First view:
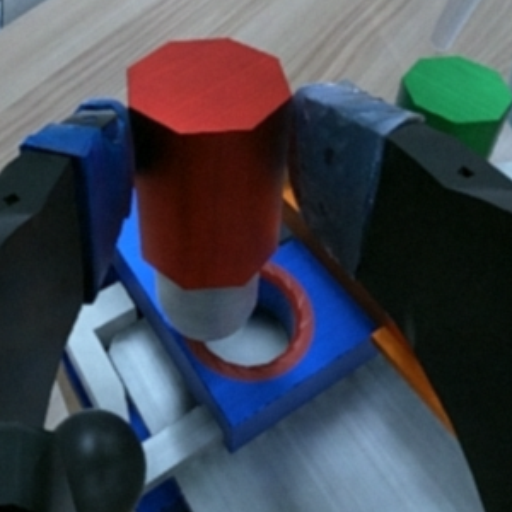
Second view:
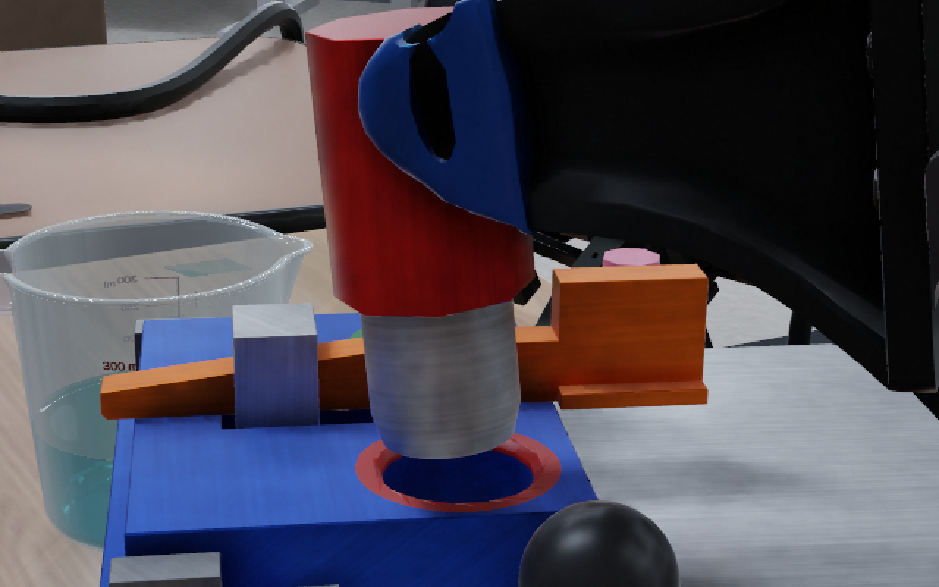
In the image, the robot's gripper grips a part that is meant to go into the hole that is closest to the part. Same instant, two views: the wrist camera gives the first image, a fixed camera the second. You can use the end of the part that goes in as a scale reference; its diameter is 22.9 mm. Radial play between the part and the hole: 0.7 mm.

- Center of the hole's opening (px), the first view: (245, 313)
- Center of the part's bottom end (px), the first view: (206, 302)
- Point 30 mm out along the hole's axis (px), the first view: (250, 242)
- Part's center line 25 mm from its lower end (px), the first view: (206, 229)
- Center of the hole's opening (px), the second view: (458, 466)
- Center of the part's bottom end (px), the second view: (448, 435)
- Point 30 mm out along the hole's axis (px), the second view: (459, 289)
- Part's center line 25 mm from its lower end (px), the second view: (434, 278)
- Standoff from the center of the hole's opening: 9.7 mm
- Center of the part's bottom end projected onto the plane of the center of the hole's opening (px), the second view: (448, 492)
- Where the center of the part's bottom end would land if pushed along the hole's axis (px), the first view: (206, 323)
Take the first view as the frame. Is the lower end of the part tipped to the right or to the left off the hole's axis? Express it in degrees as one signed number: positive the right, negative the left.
0
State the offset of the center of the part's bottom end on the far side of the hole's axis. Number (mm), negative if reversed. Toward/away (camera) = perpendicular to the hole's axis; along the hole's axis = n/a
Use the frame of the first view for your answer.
-3.4
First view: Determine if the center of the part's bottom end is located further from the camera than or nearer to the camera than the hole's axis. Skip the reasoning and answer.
Nearer
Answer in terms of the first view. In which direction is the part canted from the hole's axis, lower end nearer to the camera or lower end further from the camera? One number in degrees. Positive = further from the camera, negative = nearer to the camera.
-6
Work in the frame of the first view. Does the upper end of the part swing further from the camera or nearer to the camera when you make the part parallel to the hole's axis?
Nearer
